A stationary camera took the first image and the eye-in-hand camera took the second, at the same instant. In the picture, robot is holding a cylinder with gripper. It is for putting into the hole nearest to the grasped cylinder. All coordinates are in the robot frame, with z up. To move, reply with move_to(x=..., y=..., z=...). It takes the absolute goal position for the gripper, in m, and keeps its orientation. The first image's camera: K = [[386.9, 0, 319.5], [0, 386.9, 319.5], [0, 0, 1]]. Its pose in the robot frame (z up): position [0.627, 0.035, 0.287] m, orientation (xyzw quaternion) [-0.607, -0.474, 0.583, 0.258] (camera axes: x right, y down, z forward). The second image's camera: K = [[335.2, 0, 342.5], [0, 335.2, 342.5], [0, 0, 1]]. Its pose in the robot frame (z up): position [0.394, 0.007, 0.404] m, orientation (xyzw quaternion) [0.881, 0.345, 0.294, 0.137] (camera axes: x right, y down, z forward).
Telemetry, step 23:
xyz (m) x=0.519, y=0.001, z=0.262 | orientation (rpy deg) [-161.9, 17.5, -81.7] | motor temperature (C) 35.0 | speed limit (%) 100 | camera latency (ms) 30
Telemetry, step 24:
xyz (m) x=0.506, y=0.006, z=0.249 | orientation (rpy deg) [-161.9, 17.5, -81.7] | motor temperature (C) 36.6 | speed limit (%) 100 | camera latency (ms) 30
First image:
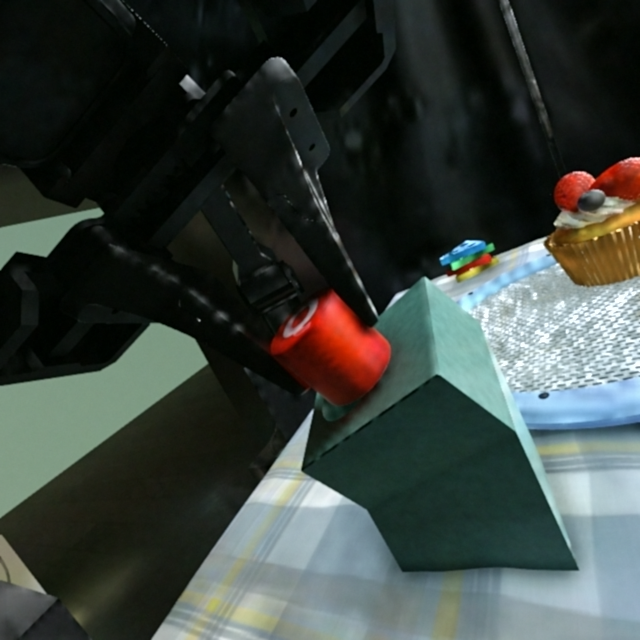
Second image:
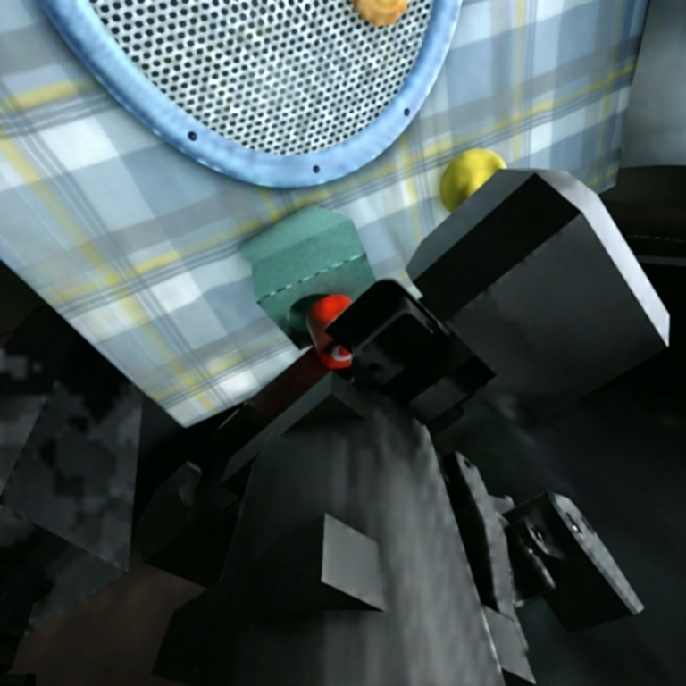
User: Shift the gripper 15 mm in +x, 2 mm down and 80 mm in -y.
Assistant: move_to(x=0.521, y=-0.074, z=0.247)
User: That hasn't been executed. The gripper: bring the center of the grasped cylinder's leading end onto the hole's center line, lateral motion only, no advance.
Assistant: move_to(x=0.501, y=-0.001, z=0.247)
